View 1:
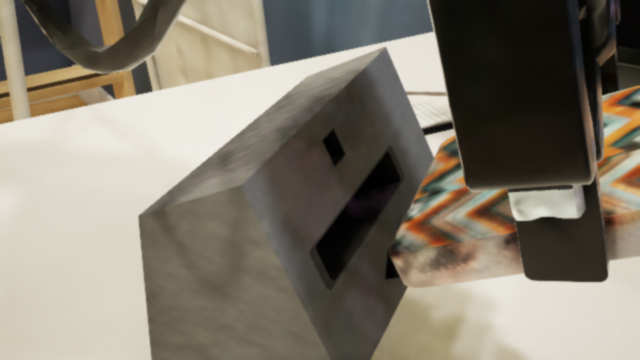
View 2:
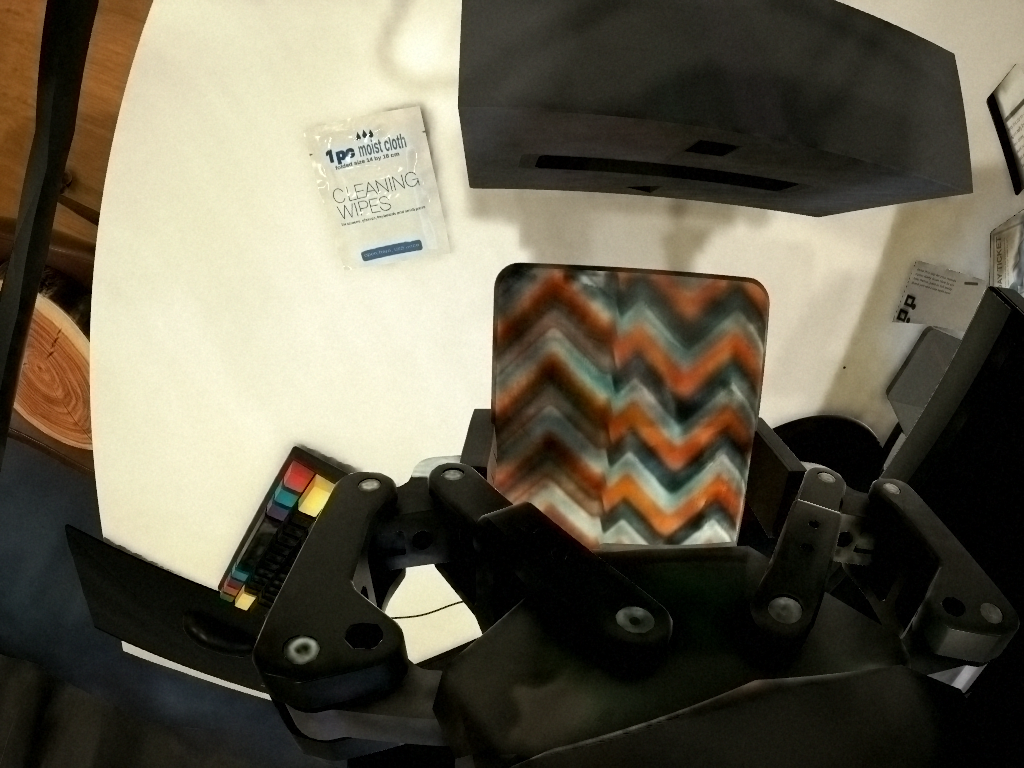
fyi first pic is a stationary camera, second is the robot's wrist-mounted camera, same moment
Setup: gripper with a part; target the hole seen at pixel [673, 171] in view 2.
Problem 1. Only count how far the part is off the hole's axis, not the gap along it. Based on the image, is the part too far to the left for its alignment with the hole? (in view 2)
Yes

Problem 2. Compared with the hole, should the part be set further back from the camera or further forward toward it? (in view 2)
Further back

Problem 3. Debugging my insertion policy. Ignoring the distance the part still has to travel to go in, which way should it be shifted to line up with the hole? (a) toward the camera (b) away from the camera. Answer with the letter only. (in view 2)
b

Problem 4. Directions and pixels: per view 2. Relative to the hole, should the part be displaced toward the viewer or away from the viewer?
Away from the viewer
